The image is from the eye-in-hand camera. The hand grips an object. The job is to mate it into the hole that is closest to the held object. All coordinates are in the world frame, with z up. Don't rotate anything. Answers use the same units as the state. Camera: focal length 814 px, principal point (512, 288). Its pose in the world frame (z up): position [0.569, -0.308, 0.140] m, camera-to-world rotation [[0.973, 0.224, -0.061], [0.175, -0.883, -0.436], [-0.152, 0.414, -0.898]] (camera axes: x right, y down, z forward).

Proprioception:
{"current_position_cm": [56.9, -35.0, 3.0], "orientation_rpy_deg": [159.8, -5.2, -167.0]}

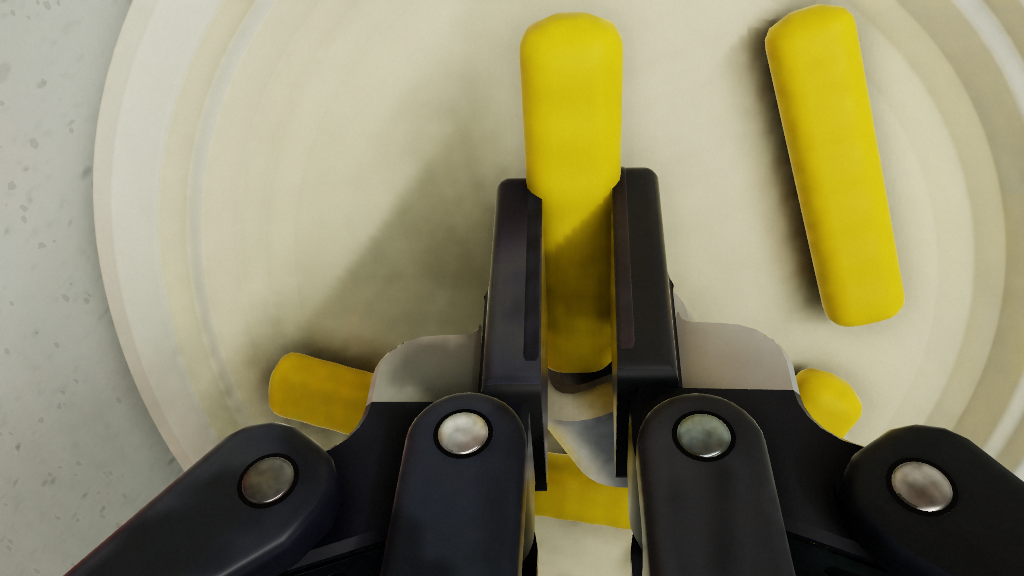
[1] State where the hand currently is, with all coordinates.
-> [56.9, -35.0, 3.0]
